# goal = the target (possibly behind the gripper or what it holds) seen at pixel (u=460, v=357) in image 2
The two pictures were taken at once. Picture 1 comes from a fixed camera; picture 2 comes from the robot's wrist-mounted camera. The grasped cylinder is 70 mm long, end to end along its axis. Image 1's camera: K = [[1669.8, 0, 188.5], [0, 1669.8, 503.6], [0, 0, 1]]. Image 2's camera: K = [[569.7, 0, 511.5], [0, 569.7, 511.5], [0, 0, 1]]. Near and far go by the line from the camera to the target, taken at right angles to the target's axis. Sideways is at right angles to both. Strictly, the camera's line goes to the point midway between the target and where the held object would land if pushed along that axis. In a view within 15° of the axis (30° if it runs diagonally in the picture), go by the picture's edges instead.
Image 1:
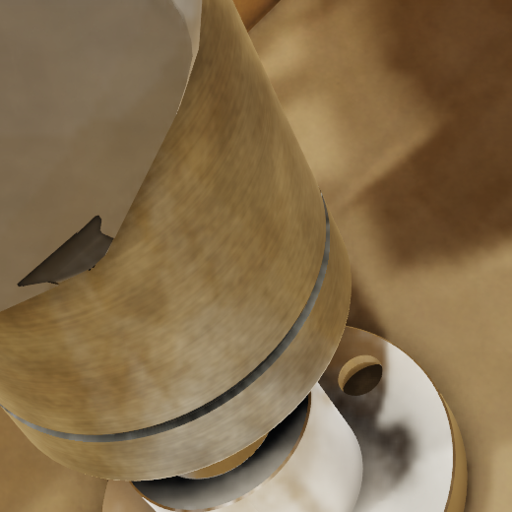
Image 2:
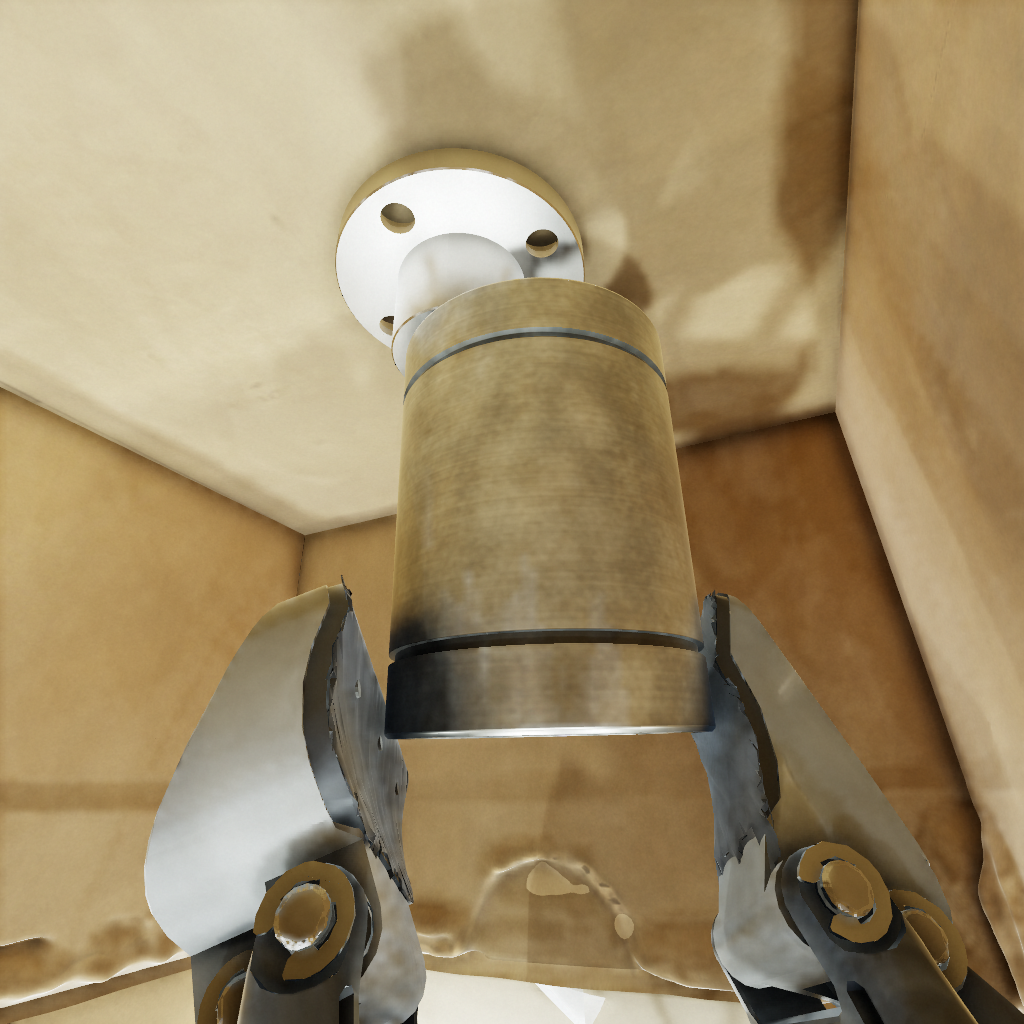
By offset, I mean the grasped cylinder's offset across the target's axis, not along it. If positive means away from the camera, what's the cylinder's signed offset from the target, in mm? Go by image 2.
-1 mm
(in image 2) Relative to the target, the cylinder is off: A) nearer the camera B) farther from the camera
A
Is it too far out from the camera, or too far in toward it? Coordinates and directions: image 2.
Too far in toward the camera, 1 mm.
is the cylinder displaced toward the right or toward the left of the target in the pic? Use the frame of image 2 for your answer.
toward the right
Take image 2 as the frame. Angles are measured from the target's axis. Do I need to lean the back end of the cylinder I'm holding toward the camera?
Yes.
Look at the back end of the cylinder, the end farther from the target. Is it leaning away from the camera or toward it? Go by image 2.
Away
